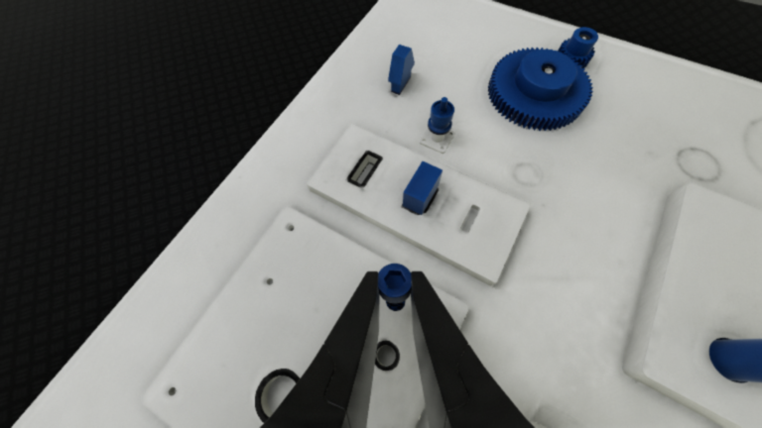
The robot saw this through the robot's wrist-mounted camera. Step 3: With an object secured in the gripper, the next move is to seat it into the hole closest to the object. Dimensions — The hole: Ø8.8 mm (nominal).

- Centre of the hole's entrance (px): (386, 355)
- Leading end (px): (395, 301)
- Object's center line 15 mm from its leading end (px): (395, 291)
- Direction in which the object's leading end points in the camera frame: [0.05, 0.52, 0.85]
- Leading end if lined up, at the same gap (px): (384, 356)
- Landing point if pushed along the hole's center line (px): (395, 307)

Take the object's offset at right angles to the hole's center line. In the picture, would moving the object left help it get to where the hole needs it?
Yes

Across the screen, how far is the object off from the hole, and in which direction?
4.7 mm to the right

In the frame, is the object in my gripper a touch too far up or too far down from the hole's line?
up

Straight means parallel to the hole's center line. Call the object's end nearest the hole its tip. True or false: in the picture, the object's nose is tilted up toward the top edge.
False

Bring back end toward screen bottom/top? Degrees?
Toward screen bottom, 8°
